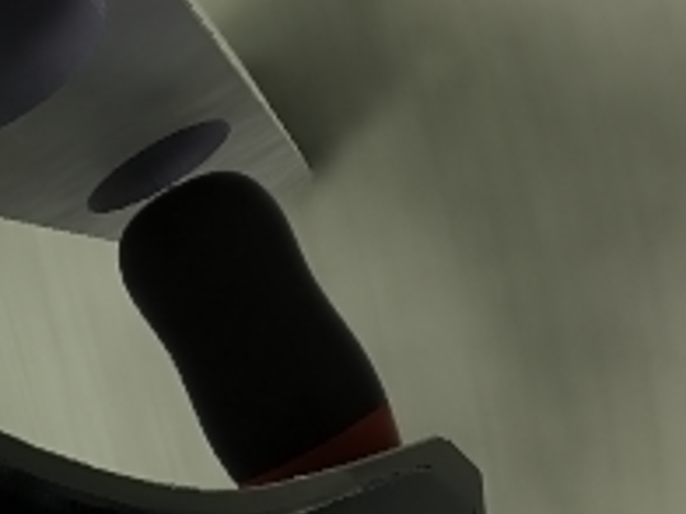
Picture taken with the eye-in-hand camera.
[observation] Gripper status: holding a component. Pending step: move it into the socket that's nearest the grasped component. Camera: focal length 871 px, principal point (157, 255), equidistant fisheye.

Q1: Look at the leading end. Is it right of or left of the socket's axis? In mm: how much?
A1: Left, 0.4 mm

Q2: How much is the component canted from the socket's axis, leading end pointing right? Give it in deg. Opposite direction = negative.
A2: 1

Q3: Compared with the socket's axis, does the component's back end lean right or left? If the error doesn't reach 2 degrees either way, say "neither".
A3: neither

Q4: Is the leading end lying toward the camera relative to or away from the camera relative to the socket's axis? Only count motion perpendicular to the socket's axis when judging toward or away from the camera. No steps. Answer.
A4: Toward

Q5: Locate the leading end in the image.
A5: (173, 195)

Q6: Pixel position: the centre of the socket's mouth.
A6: (159, 168)

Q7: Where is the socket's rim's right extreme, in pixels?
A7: (230, 125)

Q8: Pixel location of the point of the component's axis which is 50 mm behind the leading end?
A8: (317, 452)

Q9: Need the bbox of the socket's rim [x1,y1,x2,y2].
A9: [86, 119, 230, 213]

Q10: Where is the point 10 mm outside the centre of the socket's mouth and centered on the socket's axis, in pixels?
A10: (186, 213)

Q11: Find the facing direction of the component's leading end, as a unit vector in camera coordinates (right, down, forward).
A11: [-0.48, -0.86, 0.19]

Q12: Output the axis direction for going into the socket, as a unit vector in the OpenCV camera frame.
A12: [-0.50, -0.85, 0.19]

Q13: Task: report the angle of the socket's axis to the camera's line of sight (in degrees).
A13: 74 degrees

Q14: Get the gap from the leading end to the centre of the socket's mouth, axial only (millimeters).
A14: 7.8 mm

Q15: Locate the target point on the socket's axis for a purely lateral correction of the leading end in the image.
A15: (180, 203)

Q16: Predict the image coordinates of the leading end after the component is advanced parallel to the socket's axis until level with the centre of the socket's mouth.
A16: (150, 158)
